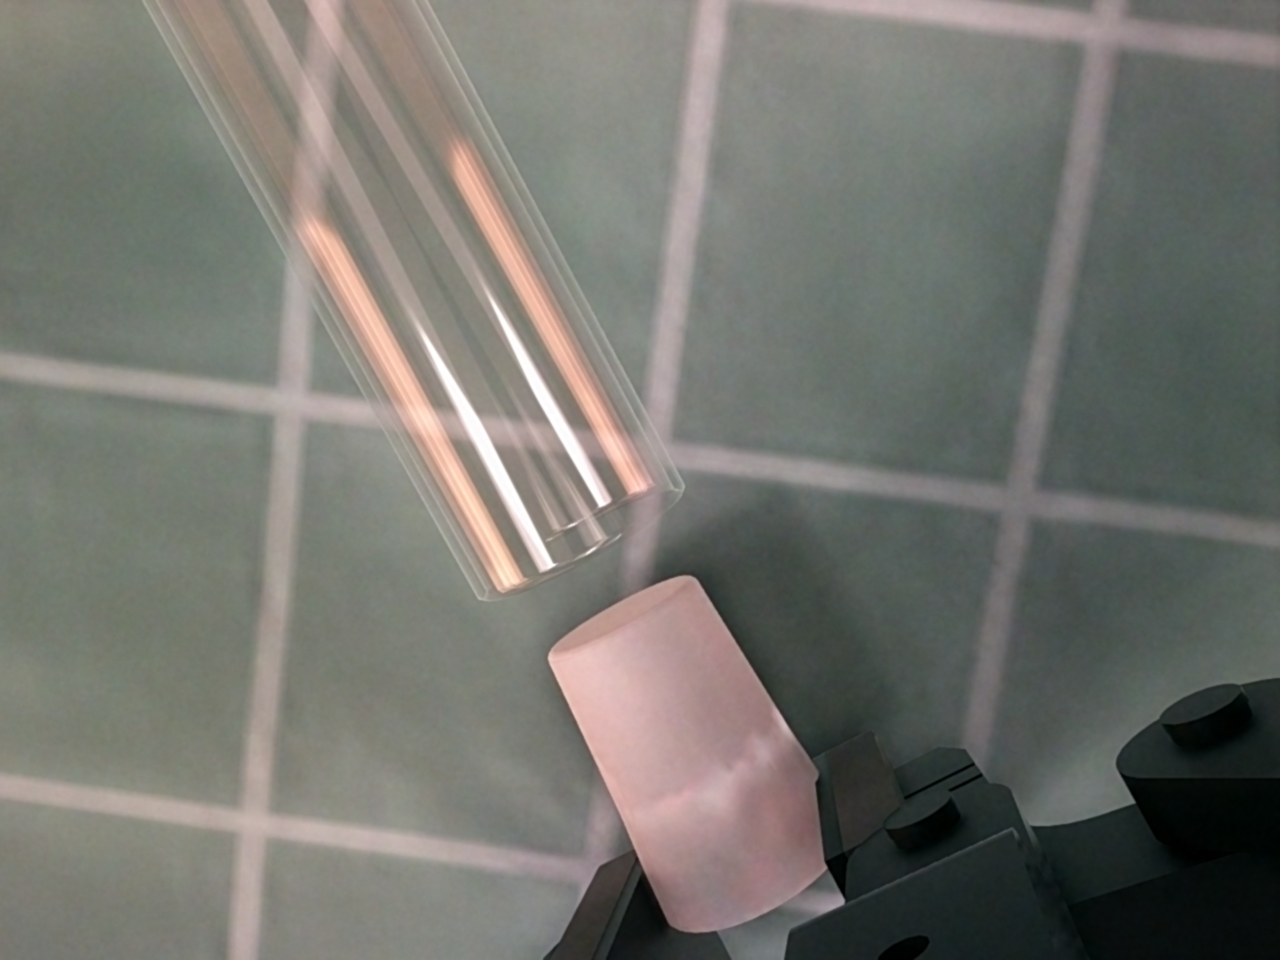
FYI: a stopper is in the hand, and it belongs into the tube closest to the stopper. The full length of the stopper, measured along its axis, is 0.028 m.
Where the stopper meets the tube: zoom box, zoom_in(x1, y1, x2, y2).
zoom_in(250, 340, 870, 960)
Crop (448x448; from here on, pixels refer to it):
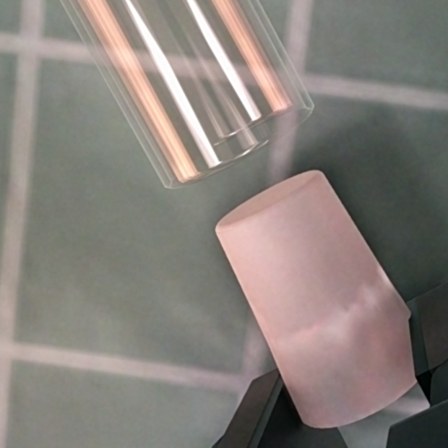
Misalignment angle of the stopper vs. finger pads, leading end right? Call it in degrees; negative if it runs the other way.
0
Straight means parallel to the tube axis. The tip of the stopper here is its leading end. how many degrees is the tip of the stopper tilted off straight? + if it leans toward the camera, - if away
-4°
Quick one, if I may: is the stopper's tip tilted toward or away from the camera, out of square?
Away
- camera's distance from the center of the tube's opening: 10.2 cm
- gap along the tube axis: 9 mm
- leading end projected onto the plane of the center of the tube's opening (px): (233, 136)
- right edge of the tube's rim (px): (307, 108)
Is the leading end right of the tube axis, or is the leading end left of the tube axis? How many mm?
0 mm
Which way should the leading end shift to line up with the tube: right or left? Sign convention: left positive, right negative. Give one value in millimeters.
0
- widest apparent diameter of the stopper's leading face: 123 px
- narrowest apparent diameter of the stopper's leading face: 17 px
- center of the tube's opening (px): (240, 146)
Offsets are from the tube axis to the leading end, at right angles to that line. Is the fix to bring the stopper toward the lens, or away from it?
Toward the lens, 10 mm.
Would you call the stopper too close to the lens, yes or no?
No
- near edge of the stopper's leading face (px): (271, 205)
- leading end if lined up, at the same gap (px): (276, 213)
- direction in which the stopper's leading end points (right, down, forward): [-0.47, -0.88, -0.05]
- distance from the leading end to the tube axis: 10 mm
